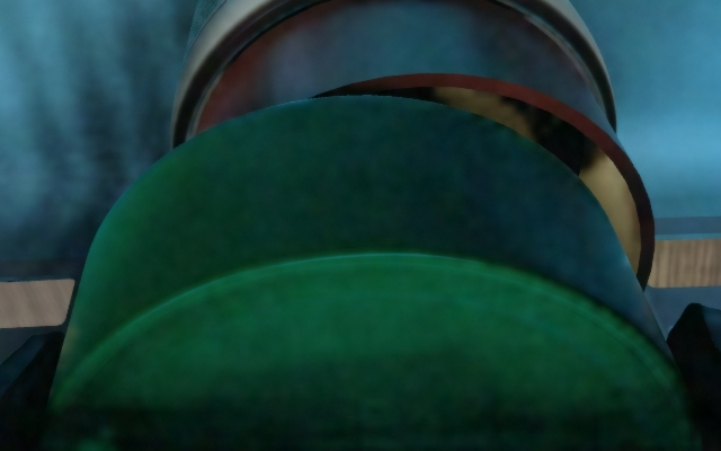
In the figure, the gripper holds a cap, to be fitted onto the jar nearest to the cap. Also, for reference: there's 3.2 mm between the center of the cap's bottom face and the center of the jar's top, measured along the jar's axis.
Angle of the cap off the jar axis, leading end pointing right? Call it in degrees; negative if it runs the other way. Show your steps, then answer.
Leading end at [351, 325]
10 mm back along its center line: [356, 390]
If it were straight, that would be at [356, 391]
The difference has a component of 0.3 px left
At about 8.75 px/mm, that's 0.3 / 8.75 = 0.0 mm
Its rear end leans asin(0.0 / 10) = 0° that way
Final answer: 0
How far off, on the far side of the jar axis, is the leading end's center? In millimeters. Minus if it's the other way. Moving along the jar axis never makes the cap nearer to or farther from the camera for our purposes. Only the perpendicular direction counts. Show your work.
Leading end at [351, 325], jar at [412, 277]
Gap along the axis ≈ 3.2 mm
Pushed straight on, it lands at [349, 305]
Its miss has a component of 21.0 px away from the camera
Scale that way ≈ 5.78 px/mm
Offset = 21.0 / 5.78 = 3.6 mm
Final answer: 3.6
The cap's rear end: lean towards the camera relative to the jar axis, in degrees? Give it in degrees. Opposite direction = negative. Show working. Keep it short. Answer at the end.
Leading end at [351, 325]
10 mm back along its center line: [356, 390]
If it were straight, that would be at [356, 391]
The difference has a component of 0.8 px towards the camera
At about 5.88 px/mm, that's 0.8 / 5.88 = 0.1 mm
Its rear end leans asin(0.1 / 10) = 1° that way, so its leading end points away from the camera
Final answer: 1
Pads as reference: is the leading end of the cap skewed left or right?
Left
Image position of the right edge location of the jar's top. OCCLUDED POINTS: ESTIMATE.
[657, 250]
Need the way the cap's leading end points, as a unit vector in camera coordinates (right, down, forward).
[0.00, -0.51, 0.86]
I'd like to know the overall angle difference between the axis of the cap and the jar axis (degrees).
1°
